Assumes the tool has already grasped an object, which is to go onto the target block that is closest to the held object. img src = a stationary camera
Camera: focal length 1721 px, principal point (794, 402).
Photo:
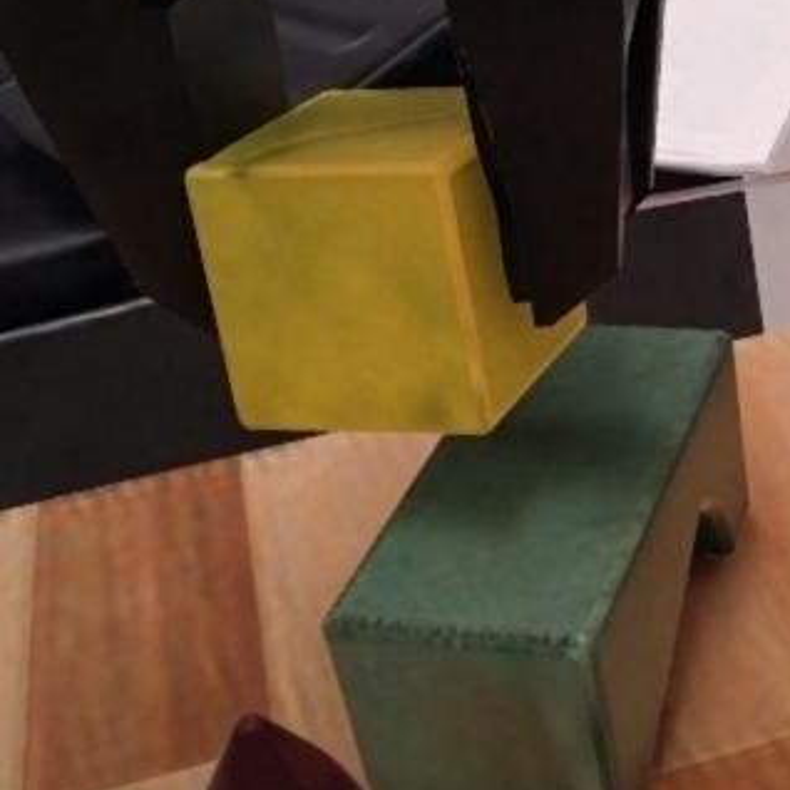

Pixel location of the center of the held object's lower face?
(422, 376)

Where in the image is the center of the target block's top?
(547, 457)

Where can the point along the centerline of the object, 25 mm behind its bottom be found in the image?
(378, 158)

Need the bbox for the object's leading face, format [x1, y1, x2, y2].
[237, 324, 590, 438]

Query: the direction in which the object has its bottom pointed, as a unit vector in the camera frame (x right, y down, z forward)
[0.09, 0.90, 0.42]

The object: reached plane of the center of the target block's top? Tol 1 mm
No

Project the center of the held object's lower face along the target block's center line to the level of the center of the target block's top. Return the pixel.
(441, 463)

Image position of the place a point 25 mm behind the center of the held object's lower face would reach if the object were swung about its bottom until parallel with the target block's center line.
(377, 169)

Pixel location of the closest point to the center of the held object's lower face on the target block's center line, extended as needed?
(531, 370)

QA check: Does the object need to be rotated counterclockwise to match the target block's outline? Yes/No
Yes

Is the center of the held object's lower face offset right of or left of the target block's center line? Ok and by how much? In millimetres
Left, 12 mm

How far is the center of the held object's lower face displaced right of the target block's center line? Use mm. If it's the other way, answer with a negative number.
-12

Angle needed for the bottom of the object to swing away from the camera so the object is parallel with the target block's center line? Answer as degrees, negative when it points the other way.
8

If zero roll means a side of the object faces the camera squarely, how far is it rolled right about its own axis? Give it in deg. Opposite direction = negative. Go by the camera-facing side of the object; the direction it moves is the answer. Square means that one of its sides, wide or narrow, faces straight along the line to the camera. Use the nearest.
-29

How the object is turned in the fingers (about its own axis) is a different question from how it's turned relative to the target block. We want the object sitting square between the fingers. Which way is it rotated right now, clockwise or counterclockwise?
Right now it's rotated clockwise, by 8°.

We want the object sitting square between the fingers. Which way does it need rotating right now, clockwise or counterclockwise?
It needs rotating counterclockwise, by 8°.

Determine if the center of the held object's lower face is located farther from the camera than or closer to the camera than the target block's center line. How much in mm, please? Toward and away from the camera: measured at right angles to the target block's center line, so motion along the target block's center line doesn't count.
Farther, 3 mm

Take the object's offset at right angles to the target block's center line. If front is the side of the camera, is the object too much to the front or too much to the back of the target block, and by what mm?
Too much to the back, 3 mm.

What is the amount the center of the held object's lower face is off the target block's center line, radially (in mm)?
12 mm
